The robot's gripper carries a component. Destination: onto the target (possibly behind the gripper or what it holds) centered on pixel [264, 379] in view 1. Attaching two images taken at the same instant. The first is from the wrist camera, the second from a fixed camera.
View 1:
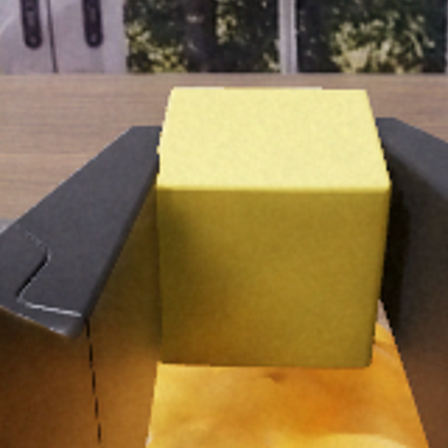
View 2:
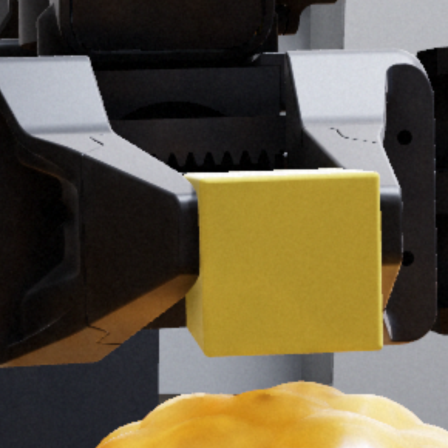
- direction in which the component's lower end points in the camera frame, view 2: [0.03, 1.00, 0.06]
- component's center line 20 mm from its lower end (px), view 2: [275, 204]
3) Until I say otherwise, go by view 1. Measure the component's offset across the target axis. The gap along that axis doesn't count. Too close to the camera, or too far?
Too far.
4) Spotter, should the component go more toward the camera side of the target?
Yes
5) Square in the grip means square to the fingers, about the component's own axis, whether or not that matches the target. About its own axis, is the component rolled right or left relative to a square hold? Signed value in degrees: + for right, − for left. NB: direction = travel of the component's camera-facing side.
-6
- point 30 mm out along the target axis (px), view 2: [278, 198]
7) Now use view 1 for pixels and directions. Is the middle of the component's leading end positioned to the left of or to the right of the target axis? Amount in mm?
right, 0.1 mm
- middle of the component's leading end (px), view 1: [265, 305]
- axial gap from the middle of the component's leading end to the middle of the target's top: 9.4 mm
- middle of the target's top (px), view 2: [274, 394]
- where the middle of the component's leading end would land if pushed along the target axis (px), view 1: [265, 367]
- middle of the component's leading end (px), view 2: [278, 339]
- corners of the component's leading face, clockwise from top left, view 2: [186, 329], [342, 323], [384, 351], [204, 358]
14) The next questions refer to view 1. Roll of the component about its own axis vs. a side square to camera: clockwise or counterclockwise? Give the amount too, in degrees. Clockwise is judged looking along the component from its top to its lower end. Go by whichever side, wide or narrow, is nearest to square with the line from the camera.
counterclockwise, 1°
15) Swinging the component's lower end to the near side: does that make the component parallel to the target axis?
yes
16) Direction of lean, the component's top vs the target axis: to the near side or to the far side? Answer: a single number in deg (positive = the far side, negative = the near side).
-7
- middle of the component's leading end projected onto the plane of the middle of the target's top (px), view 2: [276, 400]
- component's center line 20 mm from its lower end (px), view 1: [269, 166]
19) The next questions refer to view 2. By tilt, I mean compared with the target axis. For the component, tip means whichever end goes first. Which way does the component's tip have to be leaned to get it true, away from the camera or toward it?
Away
